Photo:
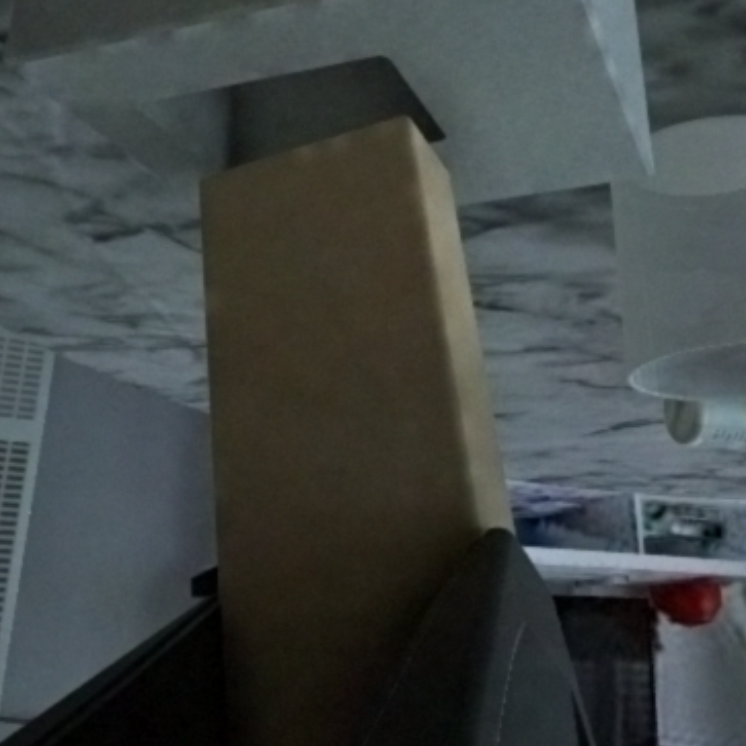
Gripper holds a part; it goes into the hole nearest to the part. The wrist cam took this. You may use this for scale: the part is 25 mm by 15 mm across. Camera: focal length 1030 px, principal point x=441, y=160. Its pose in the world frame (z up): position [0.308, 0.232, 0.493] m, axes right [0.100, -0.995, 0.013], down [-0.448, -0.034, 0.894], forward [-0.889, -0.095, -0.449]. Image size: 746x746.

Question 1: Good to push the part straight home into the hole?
No. Swing the part's tail end 8° left and 4° away from the camera, pivoting on its leading end. Shift the part 4 mm left. Then push it straight in.

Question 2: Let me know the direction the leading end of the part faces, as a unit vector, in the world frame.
[-0.07, 0.14, -0.99]

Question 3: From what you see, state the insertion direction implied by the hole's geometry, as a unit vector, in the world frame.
[0.00, 0.00, -1.00]

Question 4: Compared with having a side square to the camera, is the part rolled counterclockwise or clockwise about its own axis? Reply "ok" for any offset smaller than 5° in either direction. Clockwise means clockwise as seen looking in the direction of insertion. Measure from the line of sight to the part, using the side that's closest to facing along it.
Counterclockwise

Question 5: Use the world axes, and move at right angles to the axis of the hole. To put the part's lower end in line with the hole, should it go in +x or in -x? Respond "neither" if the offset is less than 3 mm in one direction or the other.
neither

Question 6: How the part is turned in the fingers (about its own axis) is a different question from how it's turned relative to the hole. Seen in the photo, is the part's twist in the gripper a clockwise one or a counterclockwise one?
It's a clockwise twist.

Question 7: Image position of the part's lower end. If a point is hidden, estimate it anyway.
x=326, y=173

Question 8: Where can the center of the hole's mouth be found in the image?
x=296, y=122

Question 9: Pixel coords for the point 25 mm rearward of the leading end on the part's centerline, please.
x=352, y=384

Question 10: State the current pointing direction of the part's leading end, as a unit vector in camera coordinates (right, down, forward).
[-0.16, -0.86, 0.49]

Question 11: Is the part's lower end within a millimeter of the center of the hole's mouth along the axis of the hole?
No

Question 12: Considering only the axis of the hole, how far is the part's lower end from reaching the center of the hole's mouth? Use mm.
5 mm

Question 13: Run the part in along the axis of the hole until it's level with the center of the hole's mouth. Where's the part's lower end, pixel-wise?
x=328, y=131

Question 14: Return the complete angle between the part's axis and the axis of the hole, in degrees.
9
